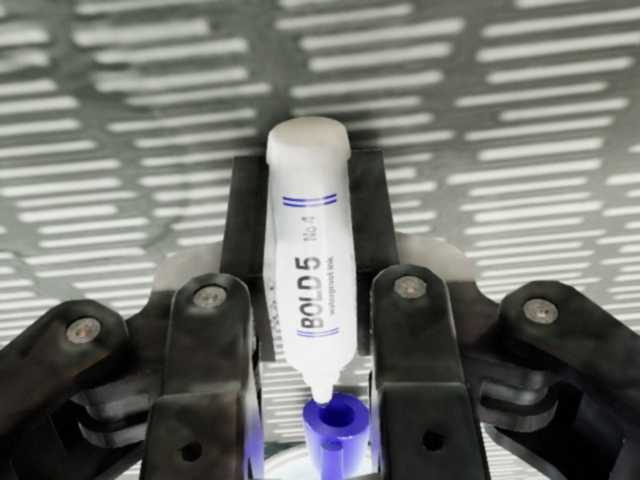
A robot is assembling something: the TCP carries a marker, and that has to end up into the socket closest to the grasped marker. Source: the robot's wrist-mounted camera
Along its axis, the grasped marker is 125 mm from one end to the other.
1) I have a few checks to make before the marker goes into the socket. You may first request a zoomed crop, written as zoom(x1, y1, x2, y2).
zoom(270, 360, 390, 480)
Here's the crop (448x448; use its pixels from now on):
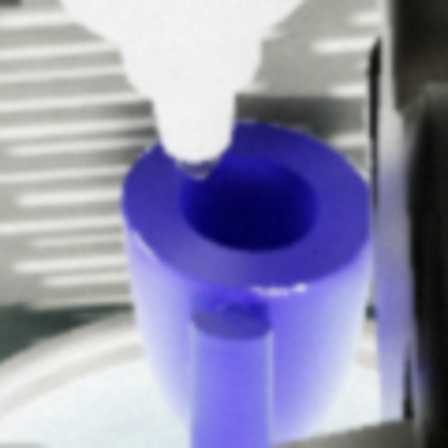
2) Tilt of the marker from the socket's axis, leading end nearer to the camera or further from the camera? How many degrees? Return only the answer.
further, 1.6 deg
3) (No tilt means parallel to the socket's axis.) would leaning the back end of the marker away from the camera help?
yes
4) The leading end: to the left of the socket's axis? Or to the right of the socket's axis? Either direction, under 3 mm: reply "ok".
left
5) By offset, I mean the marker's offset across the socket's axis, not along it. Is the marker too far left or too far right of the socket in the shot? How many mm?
Left, 4.4 mm
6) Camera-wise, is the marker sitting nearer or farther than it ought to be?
farther
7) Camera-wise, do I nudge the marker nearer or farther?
nearer
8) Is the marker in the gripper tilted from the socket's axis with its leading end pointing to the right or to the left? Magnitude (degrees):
right, 0.7 deg
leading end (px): [198, 174]
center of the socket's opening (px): [248, 204]
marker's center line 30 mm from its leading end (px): [188, 15]
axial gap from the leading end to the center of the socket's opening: 0.08 cm
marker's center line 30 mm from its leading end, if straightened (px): [192, 6]
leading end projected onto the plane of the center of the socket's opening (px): [198, 178]
